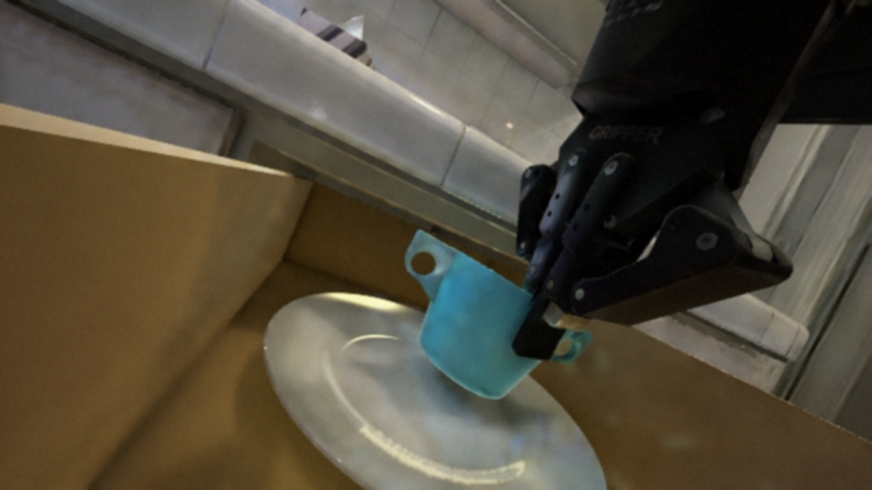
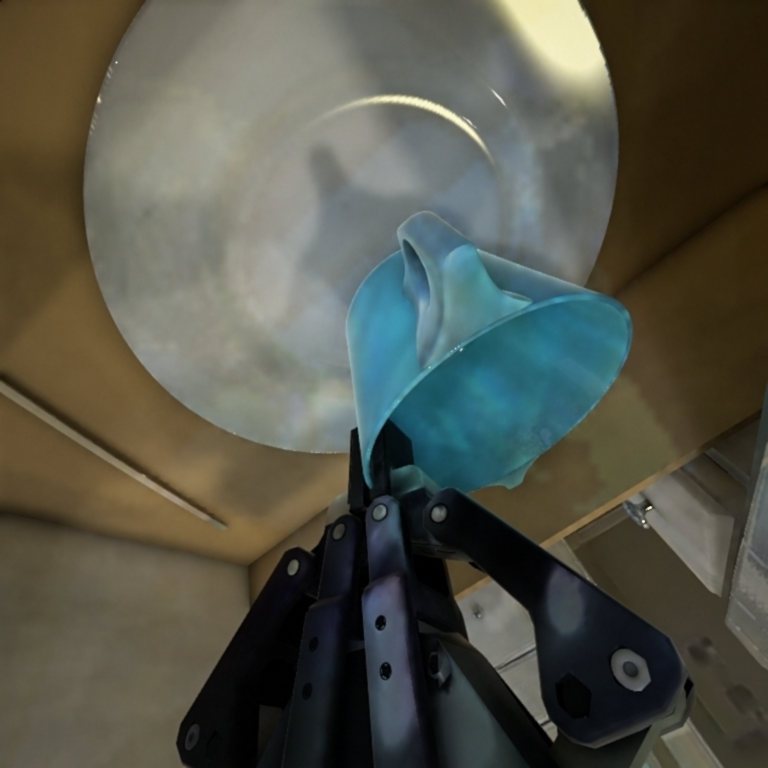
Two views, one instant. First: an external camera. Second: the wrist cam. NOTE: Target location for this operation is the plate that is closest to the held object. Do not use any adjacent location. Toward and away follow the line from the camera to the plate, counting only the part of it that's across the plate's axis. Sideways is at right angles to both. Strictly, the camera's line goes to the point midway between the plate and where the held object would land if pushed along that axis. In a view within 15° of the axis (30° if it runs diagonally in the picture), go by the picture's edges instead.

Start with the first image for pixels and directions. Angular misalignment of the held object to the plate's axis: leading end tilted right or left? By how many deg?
7° left

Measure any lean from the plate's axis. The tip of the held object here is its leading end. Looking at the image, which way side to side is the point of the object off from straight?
Left

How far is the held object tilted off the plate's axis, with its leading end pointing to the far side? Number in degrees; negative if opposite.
-5

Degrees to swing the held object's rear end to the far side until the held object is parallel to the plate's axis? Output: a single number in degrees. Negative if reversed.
-5

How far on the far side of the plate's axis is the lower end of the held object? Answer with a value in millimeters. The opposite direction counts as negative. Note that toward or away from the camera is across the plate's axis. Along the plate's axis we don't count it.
7

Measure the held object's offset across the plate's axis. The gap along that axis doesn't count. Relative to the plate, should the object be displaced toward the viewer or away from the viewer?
Toward the viewer

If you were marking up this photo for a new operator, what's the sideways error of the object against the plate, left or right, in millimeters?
Right, 7 mm
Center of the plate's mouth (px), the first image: (444, 371)
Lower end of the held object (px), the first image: (459, 365)
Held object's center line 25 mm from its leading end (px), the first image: (478, 333)
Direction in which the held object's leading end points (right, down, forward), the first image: [-0.52, 0.85, 0.00]
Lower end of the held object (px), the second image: (417, 311)
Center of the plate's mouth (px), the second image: (397, 294)
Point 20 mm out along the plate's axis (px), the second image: (413, 316)
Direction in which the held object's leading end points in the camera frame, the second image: [-0.38, -0.68, 0.62]
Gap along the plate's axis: 6 mm
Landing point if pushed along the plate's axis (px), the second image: (412, 305)
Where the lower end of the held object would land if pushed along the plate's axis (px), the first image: (455, 372)

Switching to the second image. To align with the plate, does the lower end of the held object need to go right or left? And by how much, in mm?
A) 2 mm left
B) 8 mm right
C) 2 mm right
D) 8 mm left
A
